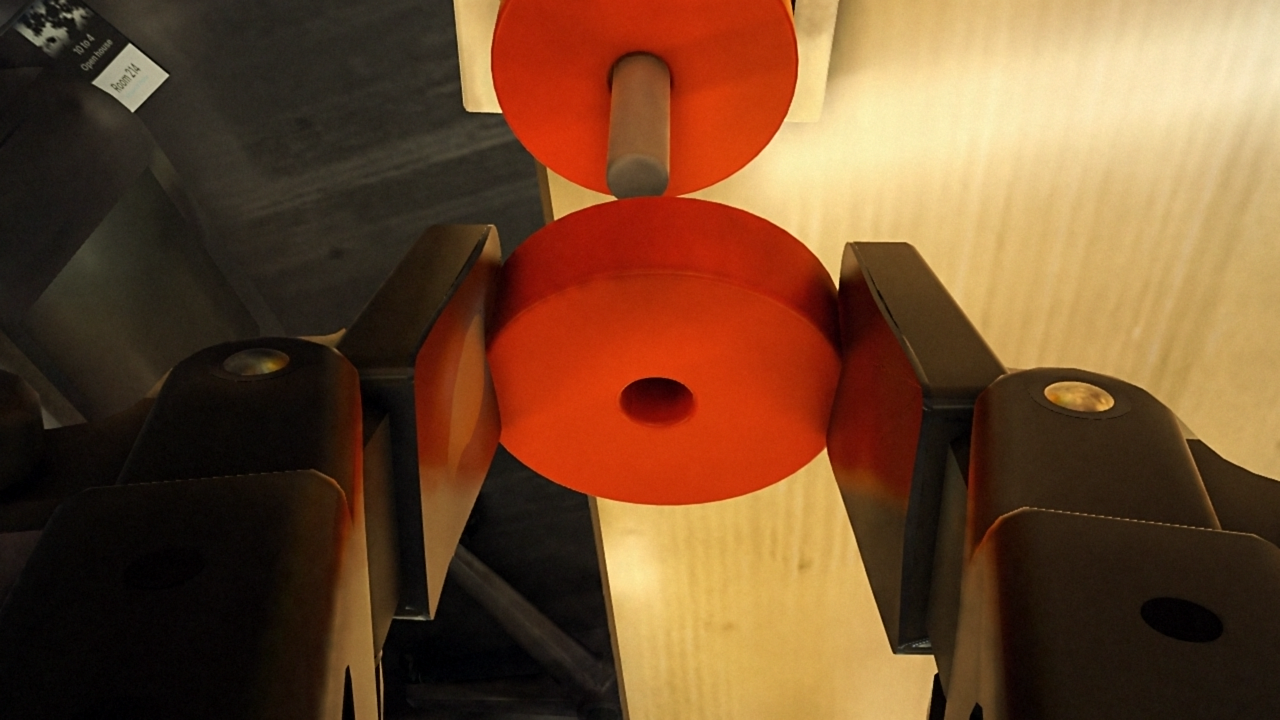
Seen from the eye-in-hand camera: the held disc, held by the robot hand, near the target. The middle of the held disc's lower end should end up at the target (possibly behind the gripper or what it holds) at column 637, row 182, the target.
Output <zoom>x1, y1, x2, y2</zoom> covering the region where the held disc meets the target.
<zoom>430, 10, 990, 570</zoom>
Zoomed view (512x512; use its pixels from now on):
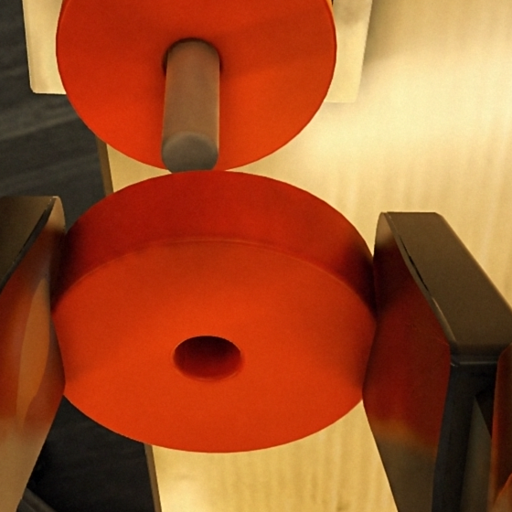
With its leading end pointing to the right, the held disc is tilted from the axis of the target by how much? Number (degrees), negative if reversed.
1
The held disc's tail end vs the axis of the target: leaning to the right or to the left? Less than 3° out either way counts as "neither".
neither
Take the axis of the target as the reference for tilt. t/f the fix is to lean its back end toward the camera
true
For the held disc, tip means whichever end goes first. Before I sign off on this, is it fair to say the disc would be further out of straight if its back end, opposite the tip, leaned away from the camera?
Yes
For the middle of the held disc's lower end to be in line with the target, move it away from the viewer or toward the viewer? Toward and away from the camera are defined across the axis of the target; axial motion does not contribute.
toward
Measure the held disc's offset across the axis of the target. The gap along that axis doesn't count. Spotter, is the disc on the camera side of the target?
No
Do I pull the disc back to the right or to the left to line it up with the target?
left
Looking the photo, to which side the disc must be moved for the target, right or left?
Left
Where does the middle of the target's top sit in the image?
(189, 157)
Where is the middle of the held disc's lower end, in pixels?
(214, 289)
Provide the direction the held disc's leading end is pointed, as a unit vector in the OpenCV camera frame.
[0.04, -0.76, 0.65]
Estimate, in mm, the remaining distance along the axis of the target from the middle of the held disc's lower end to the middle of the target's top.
13.5 mm
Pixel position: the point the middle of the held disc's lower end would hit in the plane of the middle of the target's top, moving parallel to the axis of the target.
(214, 216)
